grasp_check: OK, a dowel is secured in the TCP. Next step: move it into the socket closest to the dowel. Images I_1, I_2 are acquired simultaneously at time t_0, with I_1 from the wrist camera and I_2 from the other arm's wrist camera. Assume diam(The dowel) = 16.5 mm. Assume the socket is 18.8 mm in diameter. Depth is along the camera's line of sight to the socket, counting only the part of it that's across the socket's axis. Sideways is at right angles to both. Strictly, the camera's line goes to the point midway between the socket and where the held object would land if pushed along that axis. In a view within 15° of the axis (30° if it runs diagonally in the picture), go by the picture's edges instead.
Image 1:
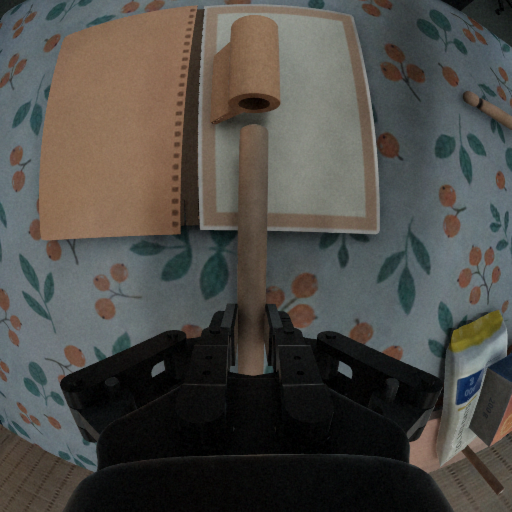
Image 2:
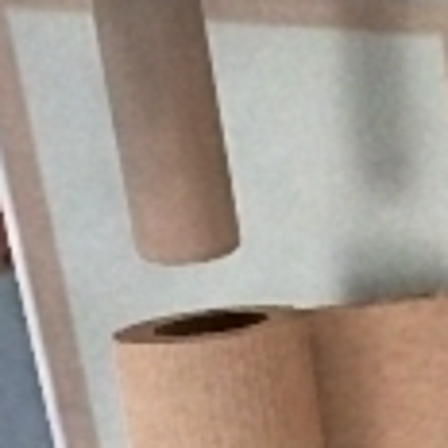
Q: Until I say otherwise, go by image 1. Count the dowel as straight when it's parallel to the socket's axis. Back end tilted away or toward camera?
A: toward
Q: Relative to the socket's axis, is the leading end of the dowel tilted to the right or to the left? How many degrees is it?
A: 1° right
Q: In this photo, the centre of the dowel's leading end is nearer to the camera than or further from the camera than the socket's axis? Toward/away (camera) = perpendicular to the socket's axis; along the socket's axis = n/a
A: nearer
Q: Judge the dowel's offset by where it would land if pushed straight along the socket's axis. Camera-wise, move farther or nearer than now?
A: Farther
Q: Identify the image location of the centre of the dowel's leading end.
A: [254, 126]
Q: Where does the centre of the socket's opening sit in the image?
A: [254, 103]
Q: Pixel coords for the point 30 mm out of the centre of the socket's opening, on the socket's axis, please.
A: [253, 150]
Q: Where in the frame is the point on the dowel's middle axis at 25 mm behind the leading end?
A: [253, 166]
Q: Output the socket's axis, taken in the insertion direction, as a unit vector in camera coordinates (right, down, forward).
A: [0.00, -0.99, -0.17]
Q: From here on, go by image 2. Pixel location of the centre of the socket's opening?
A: [212, 323]
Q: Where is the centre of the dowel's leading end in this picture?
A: [192, 262]
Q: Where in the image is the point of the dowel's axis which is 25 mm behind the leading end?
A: [174, 157]
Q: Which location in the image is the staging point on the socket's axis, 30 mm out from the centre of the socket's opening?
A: [193, 199]
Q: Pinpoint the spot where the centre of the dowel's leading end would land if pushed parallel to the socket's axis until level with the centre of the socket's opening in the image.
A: [202, 326]
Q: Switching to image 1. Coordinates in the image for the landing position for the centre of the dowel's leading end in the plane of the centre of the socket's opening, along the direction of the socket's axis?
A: [254, 102]
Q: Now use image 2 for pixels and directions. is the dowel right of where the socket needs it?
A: no
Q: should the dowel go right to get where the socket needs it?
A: yes
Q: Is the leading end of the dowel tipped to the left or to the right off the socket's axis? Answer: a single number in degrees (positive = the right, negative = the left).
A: +1
